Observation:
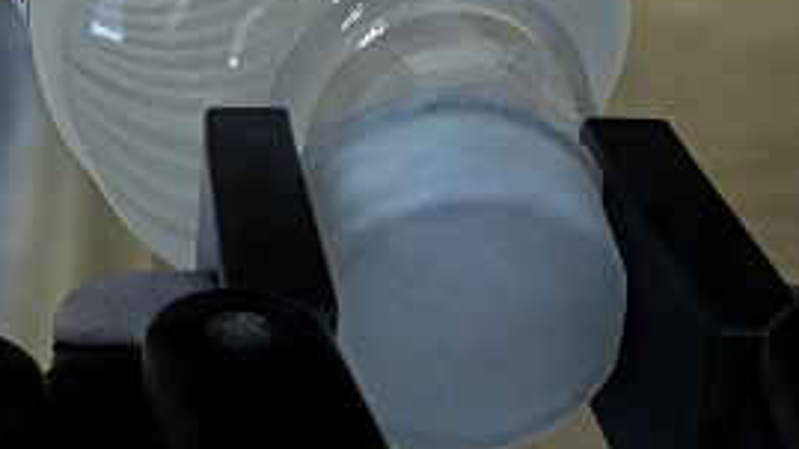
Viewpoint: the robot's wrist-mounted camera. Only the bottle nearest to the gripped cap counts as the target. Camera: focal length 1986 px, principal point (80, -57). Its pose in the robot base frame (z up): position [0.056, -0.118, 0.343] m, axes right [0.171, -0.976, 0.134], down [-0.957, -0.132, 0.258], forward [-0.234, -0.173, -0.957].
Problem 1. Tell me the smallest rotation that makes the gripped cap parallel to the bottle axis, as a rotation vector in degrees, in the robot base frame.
[5, 14, 0]

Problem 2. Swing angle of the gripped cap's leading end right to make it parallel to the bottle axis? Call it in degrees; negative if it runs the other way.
-7

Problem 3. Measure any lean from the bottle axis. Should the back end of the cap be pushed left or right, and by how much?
Right, 7°

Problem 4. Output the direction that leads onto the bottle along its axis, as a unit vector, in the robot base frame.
[0.00, 0.00, -1.00]

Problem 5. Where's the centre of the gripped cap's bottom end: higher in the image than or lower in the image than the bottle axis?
Lower

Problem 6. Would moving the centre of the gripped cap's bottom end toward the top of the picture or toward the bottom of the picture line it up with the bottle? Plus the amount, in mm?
Up, 2 mm

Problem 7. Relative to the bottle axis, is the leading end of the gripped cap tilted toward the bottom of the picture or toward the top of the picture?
Up

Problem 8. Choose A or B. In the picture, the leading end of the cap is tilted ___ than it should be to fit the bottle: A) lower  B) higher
B

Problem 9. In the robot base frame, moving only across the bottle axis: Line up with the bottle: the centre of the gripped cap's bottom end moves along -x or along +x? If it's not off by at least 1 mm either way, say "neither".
+x

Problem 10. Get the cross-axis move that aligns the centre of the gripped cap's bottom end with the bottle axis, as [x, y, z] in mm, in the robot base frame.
[3.2, -4.5, 0.0]

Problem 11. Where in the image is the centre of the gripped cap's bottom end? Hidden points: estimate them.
(435, 239)

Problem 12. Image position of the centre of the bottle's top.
(470, 180)

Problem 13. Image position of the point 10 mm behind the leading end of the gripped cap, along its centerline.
(456, 316)

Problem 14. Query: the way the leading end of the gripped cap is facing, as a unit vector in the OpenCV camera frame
[0.00, -0.47, 0.88]

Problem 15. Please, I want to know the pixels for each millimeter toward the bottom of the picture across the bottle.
11.0

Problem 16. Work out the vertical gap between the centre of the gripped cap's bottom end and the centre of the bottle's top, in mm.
6 mm

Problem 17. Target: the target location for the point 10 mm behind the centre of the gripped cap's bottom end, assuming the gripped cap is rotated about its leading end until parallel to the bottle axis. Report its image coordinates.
(474, 290)
